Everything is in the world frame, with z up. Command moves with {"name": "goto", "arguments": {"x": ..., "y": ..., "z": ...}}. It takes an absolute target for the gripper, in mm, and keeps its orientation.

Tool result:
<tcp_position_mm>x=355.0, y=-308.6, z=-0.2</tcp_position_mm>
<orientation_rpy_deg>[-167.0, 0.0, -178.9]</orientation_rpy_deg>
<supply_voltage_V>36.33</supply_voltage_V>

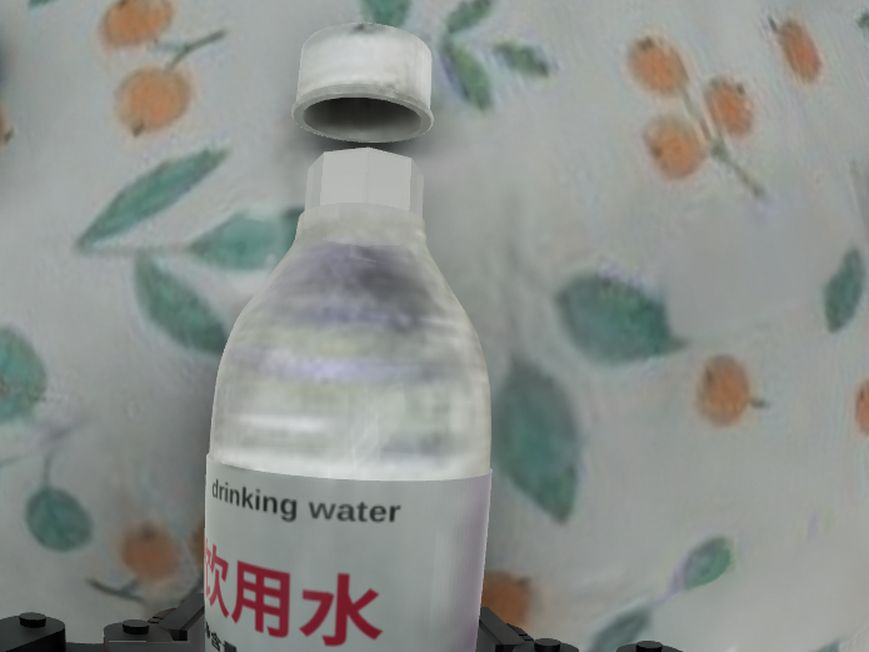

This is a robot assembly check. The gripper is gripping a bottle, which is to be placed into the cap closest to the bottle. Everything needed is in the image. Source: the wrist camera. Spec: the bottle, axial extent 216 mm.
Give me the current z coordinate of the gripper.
-0.2 mm
